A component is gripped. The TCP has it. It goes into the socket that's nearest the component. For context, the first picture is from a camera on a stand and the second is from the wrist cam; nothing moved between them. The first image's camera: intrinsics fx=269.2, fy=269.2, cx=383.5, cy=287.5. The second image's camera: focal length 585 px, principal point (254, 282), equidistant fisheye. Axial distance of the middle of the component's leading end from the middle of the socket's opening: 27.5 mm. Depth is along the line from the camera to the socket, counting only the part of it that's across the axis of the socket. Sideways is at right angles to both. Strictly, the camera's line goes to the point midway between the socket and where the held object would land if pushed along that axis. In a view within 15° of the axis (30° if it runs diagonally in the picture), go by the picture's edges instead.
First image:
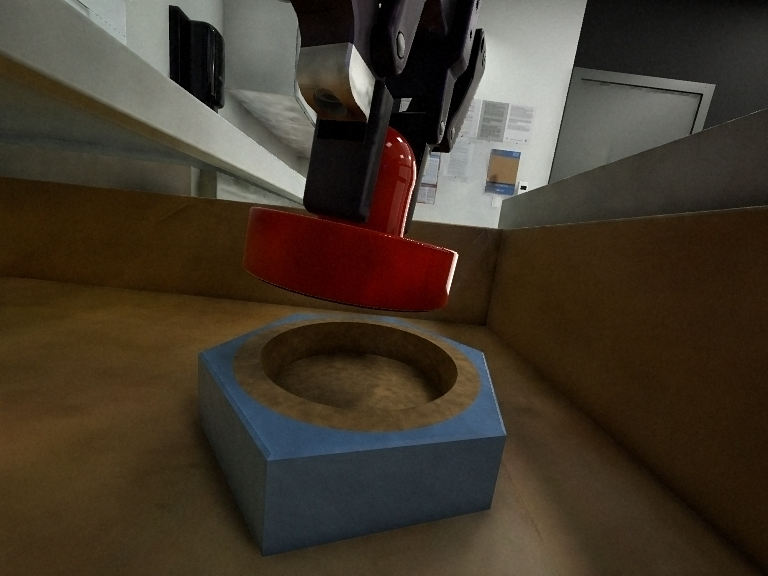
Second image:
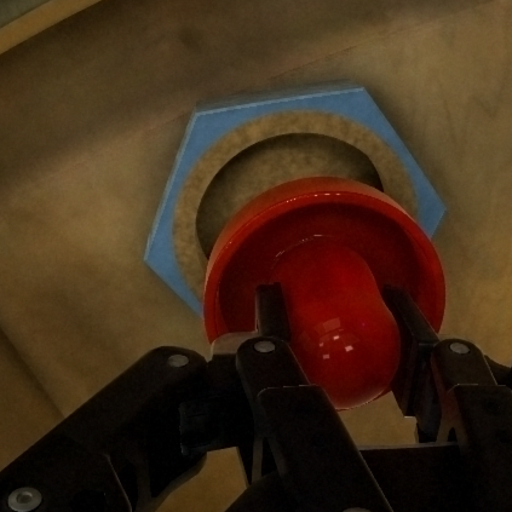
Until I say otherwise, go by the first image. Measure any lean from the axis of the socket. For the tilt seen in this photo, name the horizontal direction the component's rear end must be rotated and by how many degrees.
Left, 5°
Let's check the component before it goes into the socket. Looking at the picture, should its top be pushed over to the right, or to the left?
Left
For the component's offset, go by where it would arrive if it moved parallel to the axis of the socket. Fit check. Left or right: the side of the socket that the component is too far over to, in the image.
Left
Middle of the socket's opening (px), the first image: (362, 351)
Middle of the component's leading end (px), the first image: (349, 282)
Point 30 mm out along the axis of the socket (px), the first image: (370, 278)
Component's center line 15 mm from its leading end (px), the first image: (357, 244)
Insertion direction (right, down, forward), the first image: [-0.12, 0.98, 0.17]
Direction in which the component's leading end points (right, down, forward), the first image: [-0.21, 0.96, 0.16]
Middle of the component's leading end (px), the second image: (319, 286)
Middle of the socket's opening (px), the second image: (298, 234)
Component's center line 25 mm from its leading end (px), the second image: (331, 321)
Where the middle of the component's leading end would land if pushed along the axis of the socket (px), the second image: (306, 251)
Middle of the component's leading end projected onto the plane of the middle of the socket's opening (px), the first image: (343, 349)
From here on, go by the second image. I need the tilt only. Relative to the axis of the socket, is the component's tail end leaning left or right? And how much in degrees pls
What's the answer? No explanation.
Left, 1 deg
